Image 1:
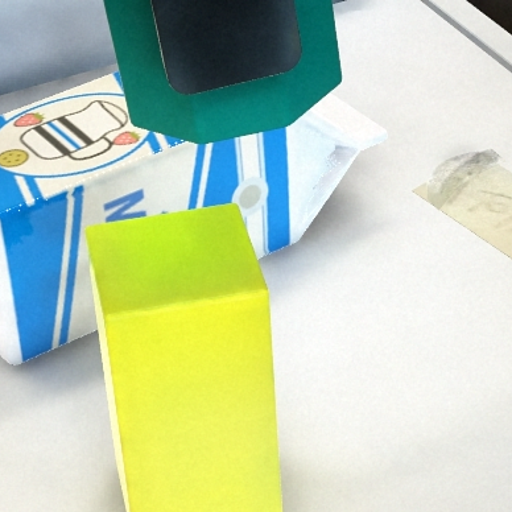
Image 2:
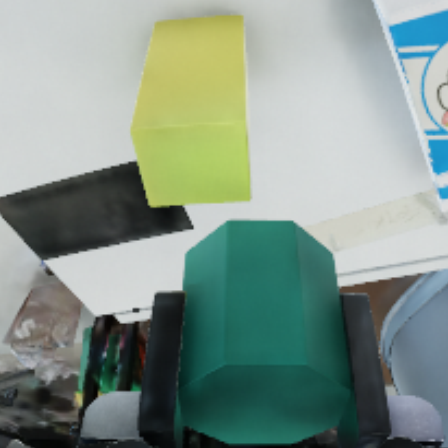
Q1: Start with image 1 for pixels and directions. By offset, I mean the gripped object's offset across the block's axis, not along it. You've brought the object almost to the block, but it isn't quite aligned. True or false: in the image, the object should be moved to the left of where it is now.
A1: True

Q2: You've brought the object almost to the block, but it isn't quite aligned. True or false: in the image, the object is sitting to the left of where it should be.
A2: False

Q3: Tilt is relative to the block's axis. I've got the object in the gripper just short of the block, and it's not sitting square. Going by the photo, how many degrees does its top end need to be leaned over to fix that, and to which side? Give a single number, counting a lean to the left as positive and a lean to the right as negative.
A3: -5°

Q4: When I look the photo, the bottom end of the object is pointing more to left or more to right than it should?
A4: right

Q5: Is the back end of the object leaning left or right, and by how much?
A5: Left, 5°

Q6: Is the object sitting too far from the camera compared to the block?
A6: Yes
